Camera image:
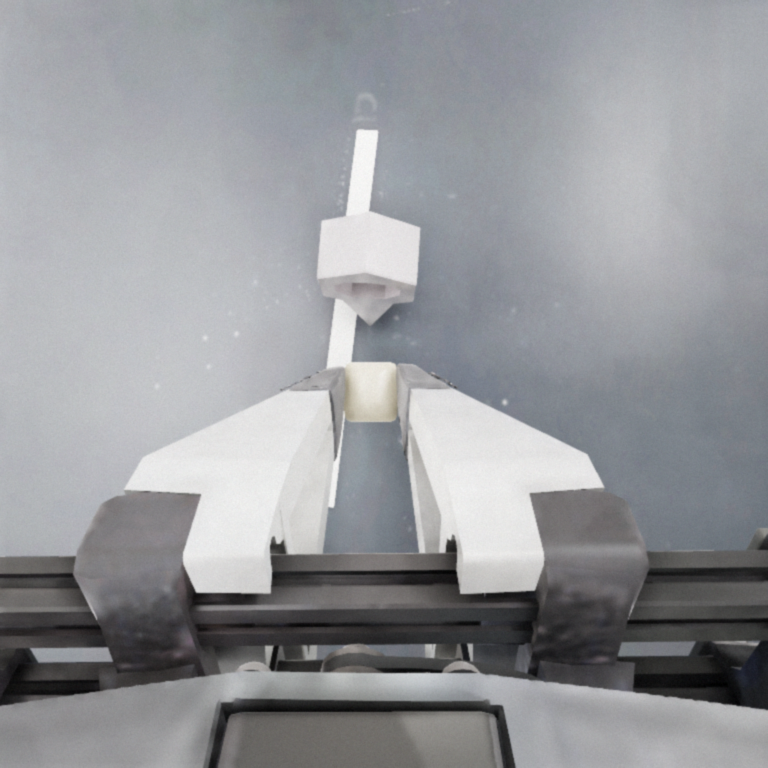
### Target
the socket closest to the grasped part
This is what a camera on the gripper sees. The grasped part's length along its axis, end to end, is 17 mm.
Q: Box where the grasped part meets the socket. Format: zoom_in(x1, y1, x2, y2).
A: zoom_in(240, 210, 490, 460)
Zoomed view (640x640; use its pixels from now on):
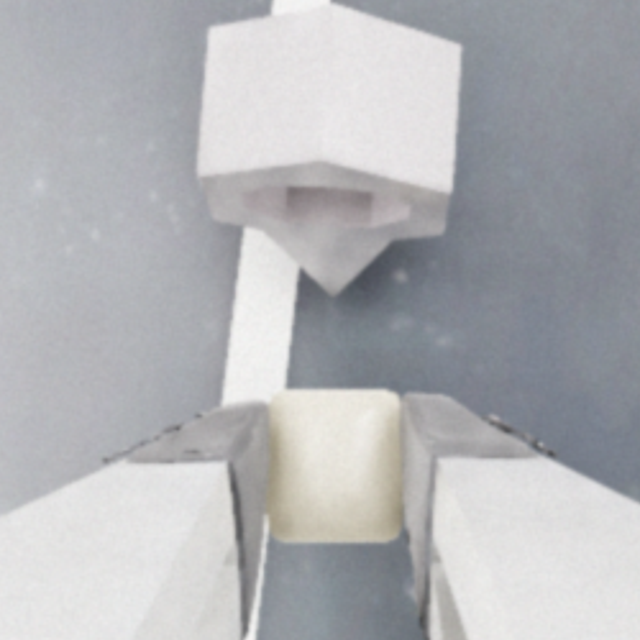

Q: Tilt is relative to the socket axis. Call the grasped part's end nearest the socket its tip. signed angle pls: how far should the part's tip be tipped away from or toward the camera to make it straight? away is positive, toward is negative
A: -3°

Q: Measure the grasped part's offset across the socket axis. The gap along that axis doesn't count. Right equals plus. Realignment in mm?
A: -3 mm

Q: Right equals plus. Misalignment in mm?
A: 3 mm
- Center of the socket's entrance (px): [325, 207]
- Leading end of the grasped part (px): [335, 393]
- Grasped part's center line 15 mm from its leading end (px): [335, 521]
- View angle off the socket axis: 73 deg
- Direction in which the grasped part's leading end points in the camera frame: [-0.01, -0.98, 0.20]
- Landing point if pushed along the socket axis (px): [348, 209]
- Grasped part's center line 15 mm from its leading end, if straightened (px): [325, 522]
